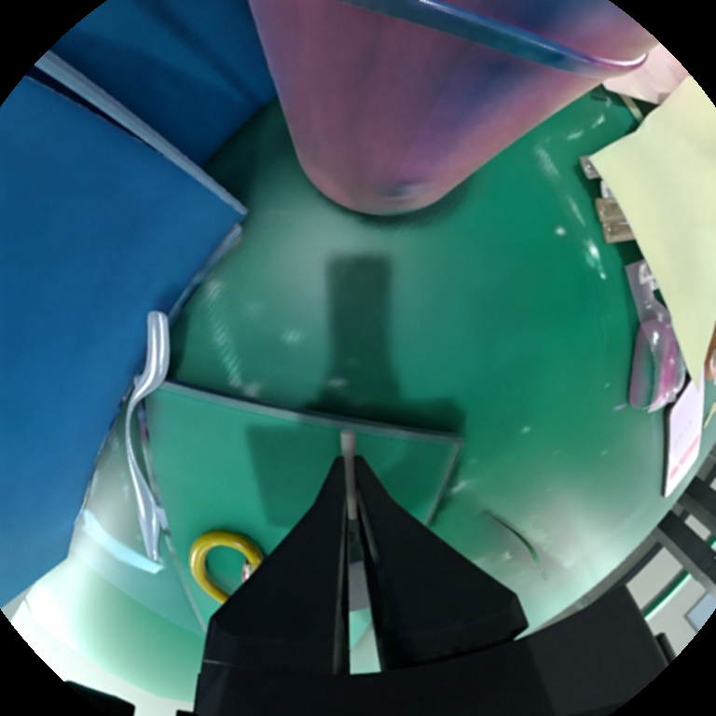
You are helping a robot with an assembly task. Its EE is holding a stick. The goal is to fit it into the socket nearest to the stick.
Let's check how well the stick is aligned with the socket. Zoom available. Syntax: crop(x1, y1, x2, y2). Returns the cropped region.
crop(290, 460, 410, 580)
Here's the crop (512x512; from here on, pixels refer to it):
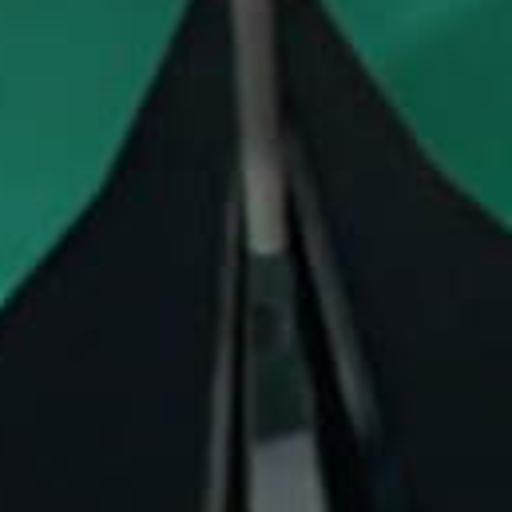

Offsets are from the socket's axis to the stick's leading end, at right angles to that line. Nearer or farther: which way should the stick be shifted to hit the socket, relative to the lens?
Nearer

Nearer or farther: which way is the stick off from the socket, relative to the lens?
Farther

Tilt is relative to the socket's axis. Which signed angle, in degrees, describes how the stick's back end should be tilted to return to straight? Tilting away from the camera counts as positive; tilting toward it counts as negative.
-4°
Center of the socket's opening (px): [246, 328]
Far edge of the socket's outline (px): [245, 300]
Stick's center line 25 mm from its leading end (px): [252, 15]
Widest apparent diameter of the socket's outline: 80 px
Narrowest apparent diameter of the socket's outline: 57 px
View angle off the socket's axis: 41°
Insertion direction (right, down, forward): [0.01, 0.97, 0.26]
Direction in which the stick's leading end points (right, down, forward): [0.03, 0.98, 0.19]
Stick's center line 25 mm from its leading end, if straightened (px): [259, 27]
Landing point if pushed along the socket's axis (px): [267, 309]
